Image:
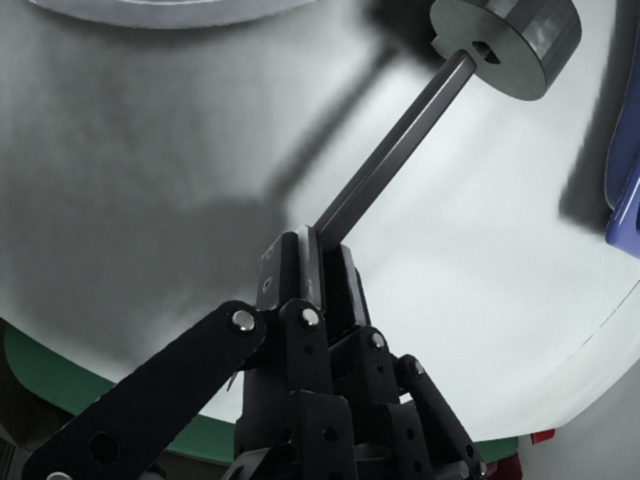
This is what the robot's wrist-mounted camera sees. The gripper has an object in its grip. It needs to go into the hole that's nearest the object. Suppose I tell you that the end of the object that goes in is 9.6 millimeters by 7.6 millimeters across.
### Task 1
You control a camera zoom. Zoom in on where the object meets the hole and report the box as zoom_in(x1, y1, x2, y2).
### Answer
zoom_in(420, 10, 540, 130)
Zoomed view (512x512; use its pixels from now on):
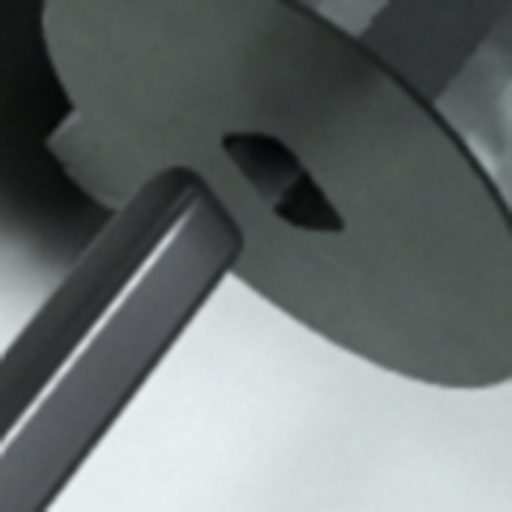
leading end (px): x=209, y=196
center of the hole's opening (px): x=282, y=182
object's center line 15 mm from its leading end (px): x=112, y=318
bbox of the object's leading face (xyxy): [166, 158, 252, 233]
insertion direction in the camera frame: [0.59, -0.72, -0.36]
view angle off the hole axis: 63°
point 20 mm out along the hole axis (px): x=154, y=338
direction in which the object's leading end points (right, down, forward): [0.58, -0.73, -0.36]
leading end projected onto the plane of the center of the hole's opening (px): x=248, y=148
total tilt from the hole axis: 1°
